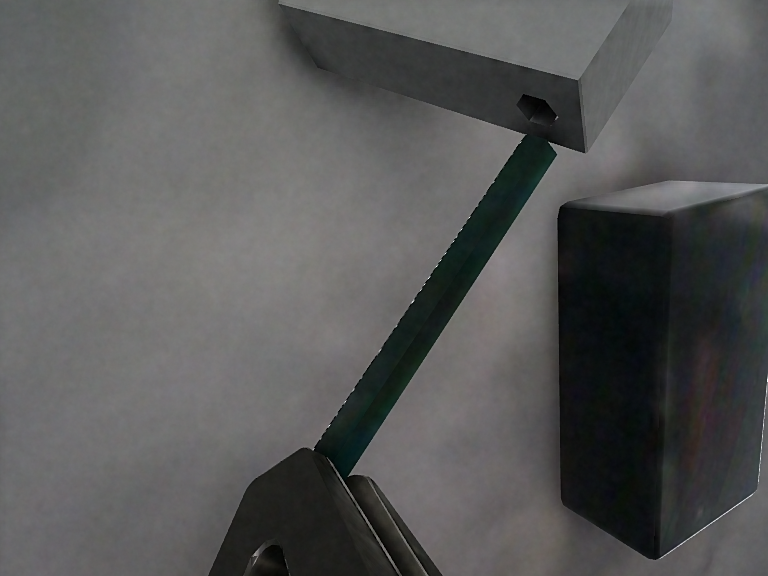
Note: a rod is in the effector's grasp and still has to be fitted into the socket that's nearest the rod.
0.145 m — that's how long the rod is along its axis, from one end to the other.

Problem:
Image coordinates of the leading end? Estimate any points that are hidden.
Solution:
[538, 148]
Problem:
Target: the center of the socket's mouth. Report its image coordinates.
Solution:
[536, 110]
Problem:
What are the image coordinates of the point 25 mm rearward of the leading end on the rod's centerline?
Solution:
[469, 251]
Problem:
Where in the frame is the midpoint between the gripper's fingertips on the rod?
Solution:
[315, 482]
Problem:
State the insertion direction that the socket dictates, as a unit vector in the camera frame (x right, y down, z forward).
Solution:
[0.55, -0.82, 0.17]
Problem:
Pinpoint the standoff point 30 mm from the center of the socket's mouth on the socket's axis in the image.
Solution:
[448, 243]
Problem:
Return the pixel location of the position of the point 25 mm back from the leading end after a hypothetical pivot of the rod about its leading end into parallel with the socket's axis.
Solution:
[468, 254]
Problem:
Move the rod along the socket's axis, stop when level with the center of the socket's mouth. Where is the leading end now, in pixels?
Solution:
[545, 136]
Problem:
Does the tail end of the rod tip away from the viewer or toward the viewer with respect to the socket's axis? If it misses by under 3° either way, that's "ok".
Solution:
toward
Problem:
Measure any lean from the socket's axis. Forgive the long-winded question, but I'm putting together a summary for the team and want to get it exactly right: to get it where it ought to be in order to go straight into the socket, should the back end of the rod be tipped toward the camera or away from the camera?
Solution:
Away
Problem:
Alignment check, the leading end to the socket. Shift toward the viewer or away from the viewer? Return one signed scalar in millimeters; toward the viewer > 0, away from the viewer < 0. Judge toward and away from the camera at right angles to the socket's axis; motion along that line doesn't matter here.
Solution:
+5.9
